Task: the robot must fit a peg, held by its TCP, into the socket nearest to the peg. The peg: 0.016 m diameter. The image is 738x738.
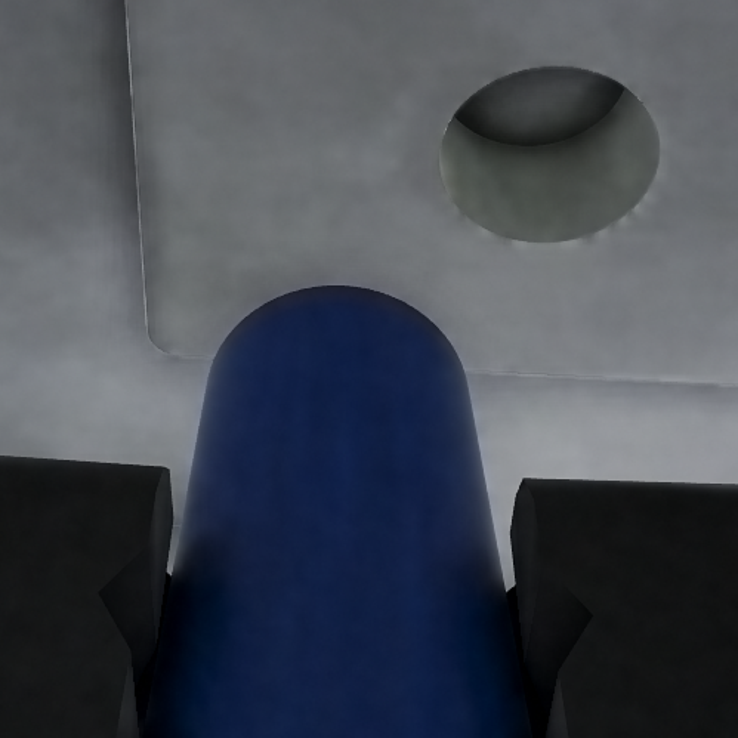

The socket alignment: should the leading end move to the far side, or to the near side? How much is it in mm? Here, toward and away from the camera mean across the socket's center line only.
far side, 2.6 mm
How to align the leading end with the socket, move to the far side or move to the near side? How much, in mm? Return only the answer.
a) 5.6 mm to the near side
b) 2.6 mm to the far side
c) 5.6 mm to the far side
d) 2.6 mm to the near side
b
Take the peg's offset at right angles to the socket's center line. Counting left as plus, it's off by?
15.6 mm
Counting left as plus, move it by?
-15.6 mm
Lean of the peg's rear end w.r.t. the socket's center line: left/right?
right
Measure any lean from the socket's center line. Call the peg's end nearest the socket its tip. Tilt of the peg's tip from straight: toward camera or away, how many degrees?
Away, 15°
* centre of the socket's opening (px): [548, 159]
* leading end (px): [336, 401]
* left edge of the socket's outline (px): [440, 165]
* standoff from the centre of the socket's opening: 26.7 mm
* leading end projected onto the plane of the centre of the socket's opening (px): [347, 144]
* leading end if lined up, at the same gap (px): [597, 422]
